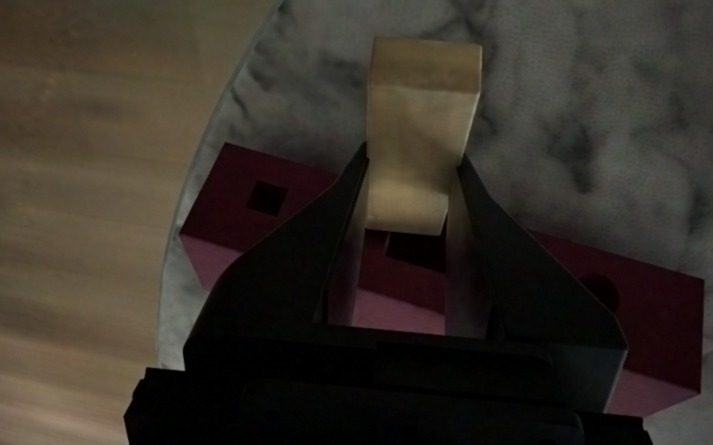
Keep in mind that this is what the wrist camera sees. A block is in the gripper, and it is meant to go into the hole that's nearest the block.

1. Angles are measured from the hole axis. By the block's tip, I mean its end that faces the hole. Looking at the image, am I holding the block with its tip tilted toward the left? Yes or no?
No
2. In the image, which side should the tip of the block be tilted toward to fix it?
Left
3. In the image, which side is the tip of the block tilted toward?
Right
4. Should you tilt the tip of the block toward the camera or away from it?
toward
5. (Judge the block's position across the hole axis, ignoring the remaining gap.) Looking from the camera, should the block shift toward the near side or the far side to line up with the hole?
Near side
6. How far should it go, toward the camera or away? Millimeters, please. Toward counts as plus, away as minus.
+6 mm
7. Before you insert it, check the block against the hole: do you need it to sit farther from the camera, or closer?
Closer
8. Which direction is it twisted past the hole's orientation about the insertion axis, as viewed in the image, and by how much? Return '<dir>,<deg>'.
counterclockwise,11
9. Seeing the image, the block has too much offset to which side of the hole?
The left
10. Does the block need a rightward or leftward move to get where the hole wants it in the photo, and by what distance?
Rightward, 10 mm
